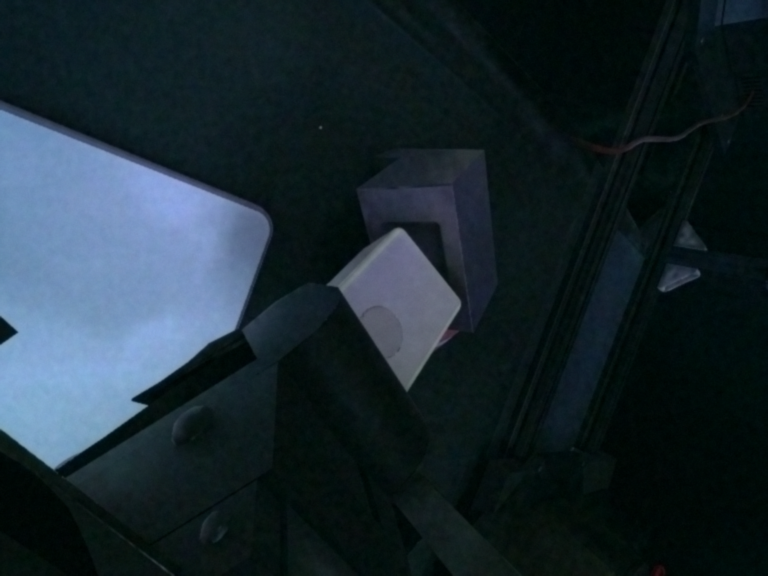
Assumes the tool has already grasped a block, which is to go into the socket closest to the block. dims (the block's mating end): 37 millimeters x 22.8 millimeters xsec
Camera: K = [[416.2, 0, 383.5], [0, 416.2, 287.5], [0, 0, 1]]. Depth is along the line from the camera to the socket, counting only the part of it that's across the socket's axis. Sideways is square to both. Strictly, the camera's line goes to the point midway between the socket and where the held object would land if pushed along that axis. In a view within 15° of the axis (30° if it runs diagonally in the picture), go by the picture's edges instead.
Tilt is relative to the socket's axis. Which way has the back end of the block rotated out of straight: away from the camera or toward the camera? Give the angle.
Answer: Away from the camera, 8°
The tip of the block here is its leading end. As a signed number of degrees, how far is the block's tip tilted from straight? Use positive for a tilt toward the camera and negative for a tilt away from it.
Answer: +8°
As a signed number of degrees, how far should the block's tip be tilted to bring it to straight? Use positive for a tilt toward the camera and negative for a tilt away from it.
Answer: -8°
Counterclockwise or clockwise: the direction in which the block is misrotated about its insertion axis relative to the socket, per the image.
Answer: counterclockwise
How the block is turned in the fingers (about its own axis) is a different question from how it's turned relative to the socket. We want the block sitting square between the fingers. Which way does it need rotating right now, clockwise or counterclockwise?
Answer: It needs rotating clockwise, by 13°.
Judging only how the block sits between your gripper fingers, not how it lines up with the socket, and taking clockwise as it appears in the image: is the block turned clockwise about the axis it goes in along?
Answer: No
